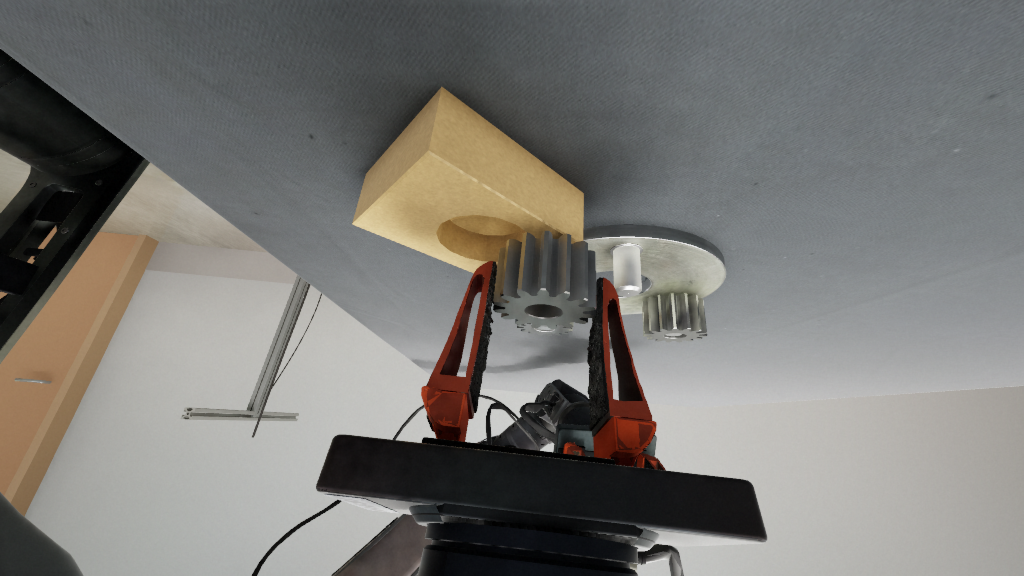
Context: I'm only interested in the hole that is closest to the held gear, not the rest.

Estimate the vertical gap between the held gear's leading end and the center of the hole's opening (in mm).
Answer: 7.0 mm
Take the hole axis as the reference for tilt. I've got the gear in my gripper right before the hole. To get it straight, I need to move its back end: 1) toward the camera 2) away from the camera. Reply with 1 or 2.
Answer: 2
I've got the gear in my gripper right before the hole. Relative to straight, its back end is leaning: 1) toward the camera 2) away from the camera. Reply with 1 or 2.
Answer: 1
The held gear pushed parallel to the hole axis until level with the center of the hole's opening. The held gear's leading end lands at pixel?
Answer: (547, 243)
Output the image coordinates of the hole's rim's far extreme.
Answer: (486, 261)
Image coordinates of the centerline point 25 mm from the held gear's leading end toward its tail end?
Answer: (543, 311)
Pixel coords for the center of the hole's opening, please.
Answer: (484, 241)
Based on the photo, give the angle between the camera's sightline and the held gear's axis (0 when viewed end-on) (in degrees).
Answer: 60 deg
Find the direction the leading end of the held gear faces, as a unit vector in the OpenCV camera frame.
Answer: [0.09, -0.90, 0.43]
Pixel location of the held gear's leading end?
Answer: (546, 258)
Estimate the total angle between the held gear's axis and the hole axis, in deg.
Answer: 5 deg
